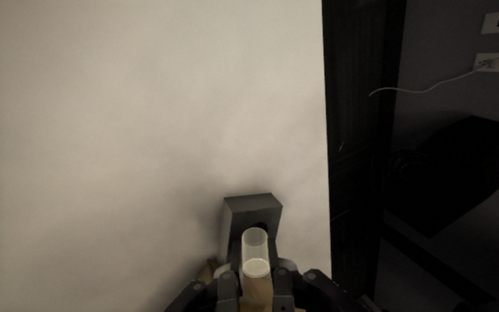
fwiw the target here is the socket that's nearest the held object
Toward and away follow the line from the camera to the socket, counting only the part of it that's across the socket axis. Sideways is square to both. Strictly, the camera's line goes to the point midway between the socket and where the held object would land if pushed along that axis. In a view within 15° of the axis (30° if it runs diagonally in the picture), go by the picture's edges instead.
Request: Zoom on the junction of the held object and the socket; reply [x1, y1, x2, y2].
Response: [190, 190, 290, 290]
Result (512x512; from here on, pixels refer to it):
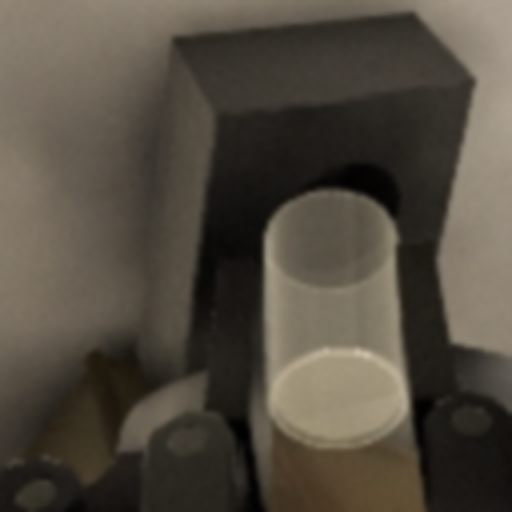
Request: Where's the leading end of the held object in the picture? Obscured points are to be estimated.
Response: [330, 241]
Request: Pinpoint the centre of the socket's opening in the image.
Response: [340, 218]
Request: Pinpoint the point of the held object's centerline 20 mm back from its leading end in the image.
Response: [334, 332]
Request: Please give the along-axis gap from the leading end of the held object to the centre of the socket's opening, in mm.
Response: 7.2
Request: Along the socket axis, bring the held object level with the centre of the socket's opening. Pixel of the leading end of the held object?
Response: [314, 214]
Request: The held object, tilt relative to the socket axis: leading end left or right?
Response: right
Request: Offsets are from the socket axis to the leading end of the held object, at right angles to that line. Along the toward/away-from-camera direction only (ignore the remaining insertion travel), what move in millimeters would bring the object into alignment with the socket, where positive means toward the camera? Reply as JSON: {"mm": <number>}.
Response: {"mm": -4.7}
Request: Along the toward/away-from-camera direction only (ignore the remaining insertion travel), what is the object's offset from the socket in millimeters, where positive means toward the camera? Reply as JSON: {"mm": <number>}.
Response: {"mm": 4.7}
